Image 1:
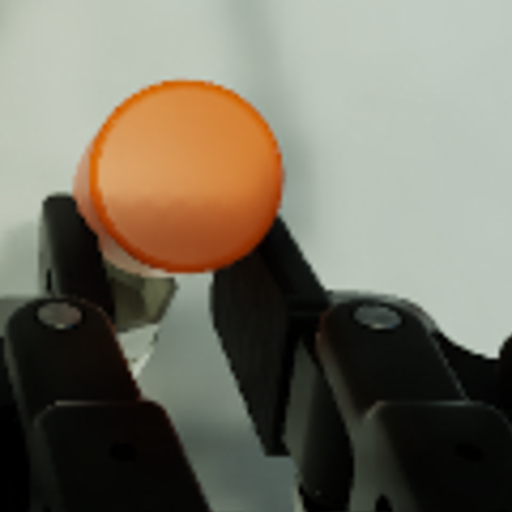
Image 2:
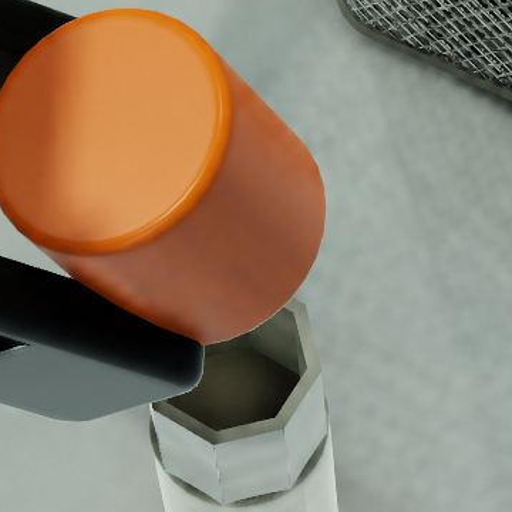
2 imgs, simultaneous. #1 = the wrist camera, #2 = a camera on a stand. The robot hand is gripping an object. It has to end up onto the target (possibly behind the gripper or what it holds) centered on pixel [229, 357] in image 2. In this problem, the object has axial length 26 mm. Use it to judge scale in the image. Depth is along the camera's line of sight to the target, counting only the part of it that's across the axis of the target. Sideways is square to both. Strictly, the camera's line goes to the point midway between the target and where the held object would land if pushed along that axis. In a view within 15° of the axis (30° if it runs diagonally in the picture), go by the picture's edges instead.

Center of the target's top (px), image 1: [123, 281]
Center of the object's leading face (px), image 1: [155, 193]
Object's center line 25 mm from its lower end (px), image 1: [185, 176]
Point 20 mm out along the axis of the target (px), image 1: [138, 238]
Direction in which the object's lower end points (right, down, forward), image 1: [-0.03, 0.08, 1.00]
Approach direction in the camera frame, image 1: [-0.03, 0.41, 0.91]
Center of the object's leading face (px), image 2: [210, 229]
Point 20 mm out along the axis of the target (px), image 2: [221, 292]
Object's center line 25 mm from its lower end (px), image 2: [109, 132]
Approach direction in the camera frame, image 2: [0.05, 0.33, 0.94]
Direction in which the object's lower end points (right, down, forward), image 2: [0.38, 0.33, 0.87]
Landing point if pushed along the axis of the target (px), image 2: [227, 358]
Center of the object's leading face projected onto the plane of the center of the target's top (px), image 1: [124, 282]

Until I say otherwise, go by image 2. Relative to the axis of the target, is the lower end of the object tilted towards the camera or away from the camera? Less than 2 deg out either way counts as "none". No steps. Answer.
Towards

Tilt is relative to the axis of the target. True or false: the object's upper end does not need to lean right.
false

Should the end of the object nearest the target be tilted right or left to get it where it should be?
left

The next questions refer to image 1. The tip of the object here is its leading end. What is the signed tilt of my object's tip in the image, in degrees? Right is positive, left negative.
-7°
